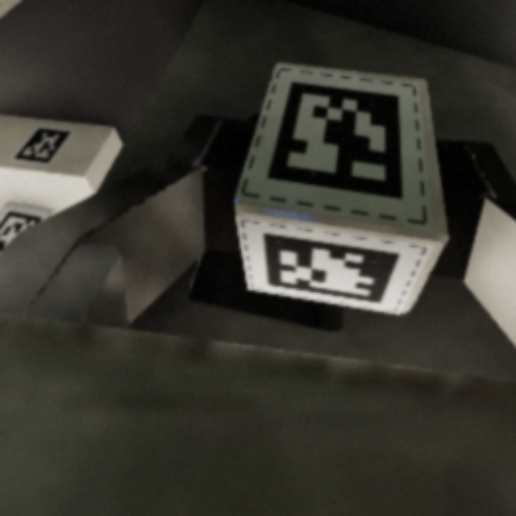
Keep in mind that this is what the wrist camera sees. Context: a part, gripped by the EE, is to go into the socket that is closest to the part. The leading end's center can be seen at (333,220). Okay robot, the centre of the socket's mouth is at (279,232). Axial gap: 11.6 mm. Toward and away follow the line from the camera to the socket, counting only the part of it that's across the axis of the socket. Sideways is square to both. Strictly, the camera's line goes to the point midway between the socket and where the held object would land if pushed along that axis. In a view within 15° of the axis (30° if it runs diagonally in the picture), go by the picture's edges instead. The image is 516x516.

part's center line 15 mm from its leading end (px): (338,181)
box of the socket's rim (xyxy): [185, 153, 348, 334]
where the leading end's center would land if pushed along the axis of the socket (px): (318,241)
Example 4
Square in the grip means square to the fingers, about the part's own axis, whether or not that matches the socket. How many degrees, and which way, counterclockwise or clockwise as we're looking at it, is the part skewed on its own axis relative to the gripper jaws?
2.0 degrees clockwise
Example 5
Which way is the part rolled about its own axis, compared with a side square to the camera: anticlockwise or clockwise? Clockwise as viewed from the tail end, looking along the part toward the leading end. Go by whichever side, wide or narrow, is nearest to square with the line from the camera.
anticlockwise
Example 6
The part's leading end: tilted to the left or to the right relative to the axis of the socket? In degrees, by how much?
12.6 degrees right
